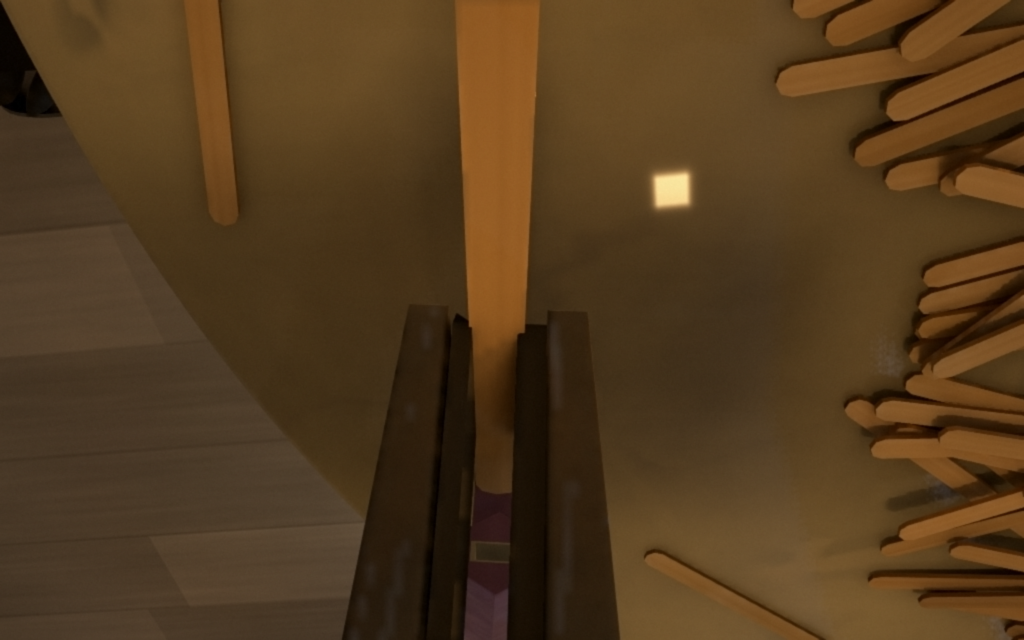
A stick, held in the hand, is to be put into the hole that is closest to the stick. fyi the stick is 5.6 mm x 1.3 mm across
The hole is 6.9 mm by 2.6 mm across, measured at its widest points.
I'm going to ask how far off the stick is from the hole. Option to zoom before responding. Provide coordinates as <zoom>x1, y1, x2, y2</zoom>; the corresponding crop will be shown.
<zoom>370, 360, 630, 620</zoom>
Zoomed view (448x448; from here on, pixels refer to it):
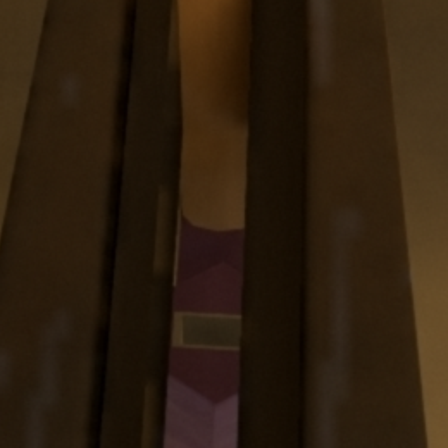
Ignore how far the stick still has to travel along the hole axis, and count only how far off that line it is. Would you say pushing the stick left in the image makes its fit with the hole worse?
Yes
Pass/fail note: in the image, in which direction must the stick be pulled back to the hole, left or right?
Right
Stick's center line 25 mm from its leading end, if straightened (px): [226, 94]
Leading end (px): [218, 223]
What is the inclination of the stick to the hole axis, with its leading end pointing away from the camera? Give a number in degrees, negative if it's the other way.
-4
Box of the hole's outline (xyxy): [180, 315, 258, 348]
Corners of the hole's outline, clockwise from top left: [182, 315], [258, 319], [257, 348], [180, 344]
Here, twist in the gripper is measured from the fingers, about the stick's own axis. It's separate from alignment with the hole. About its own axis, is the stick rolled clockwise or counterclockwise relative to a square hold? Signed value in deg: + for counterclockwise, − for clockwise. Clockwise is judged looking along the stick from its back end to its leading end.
-1
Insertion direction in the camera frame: [-0.03, 0.50, 0.86]
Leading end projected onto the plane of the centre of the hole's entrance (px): [214, 299]
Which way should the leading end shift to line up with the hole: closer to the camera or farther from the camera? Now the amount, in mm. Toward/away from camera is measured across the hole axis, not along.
Closer, 3 mm
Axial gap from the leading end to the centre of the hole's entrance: 20 mm
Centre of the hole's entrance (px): [219, 331]
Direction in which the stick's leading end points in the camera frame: [-0.01, 0.56, 0.83]
